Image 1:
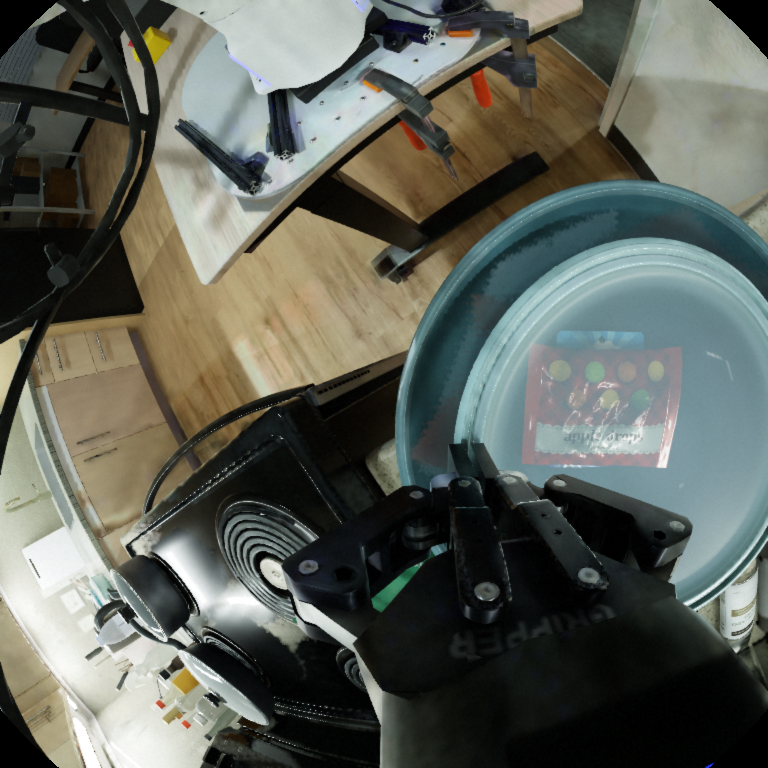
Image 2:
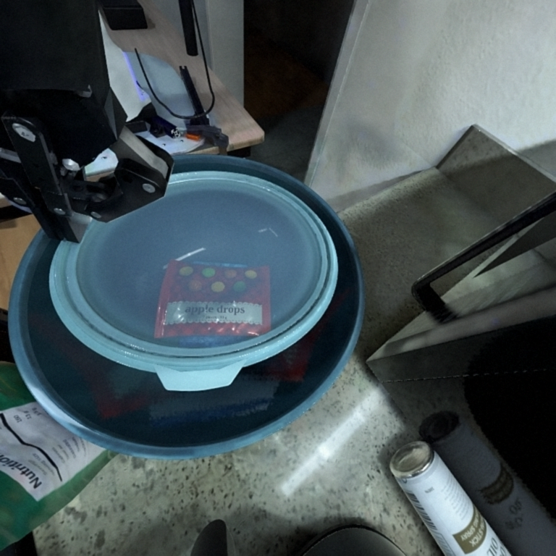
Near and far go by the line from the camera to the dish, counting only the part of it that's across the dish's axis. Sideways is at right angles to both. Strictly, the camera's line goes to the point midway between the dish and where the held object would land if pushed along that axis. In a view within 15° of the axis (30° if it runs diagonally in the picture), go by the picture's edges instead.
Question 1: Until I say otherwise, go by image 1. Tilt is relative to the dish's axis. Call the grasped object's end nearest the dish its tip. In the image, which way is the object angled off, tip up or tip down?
Tip down
